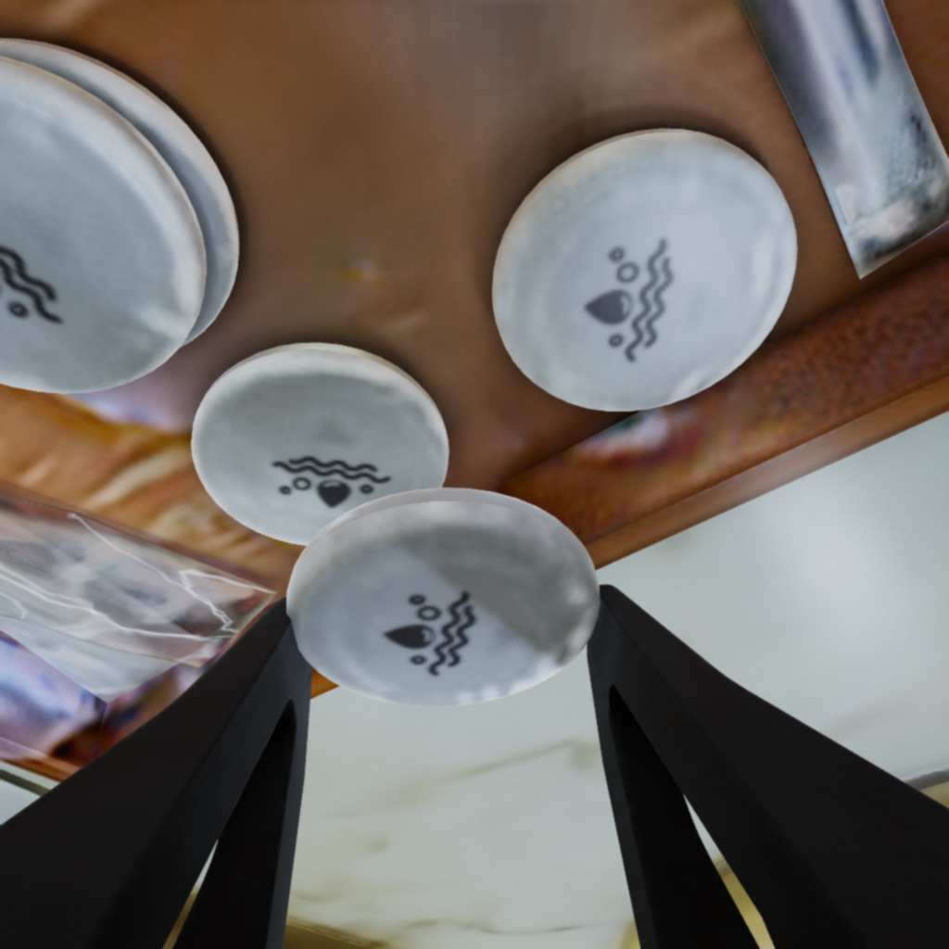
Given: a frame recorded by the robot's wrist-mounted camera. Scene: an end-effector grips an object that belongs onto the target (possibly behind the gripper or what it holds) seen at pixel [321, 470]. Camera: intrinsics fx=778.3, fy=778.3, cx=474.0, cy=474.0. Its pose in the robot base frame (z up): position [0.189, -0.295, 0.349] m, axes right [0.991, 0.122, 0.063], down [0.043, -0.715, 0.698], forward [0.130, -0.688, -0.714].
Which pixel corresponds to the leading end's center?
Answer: (443, 586)
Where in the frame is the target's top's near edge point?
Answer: (317, 369)
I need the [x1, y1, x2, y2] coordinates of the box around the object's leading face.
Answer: [295, 480, 589, 667]
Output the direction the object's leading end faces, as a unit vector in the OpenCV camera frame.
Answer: [-0.06, -0.70, 0.71]
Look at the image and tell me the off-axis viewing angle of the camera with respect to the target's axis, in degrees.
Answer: 44.3
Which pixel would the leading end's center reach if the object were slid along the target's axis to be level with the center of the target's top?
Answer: (438, 458)
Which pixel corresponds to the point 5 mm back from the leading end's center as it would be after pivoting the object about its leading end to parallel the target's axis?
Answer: (445, 615)
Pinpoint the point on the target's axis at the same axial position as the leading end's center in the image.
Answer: (307, 600)
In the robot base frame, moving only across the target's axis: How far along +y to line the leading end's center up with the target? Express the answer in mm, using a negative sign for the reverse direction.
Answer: -4.0
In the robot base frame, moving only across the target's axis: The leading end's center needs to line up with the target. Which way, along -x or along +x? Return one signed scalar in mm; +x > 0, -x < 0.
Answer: -19.5
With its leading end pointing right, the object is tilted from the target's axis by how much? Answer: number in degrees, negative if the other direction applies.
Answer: 0.2
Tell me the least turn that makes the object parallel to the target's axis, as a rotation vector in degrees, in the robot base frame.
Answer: [0, 0, 0]
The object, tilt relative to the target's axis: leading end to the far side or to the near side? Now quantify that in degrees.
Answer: 0.1° to the near side
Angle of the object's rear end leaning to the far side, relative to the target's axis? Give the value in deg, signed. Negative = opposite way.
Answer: 0.1
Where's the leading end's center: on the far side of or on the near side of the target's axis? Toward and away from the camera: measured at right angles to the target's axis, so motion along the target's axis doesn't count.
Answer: Near side
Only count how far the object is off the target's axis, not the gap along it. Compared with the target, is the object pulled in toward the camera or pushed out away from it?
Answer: Pulled in
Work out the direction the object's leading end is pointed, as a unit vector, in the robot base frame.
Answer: [0.00, 0.00, -1.00]
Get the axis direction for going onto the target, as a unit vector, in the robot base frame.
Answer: [0.00, 0.00, -1.00]
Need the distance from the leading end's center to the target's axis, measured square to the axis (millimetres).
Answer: 19.9
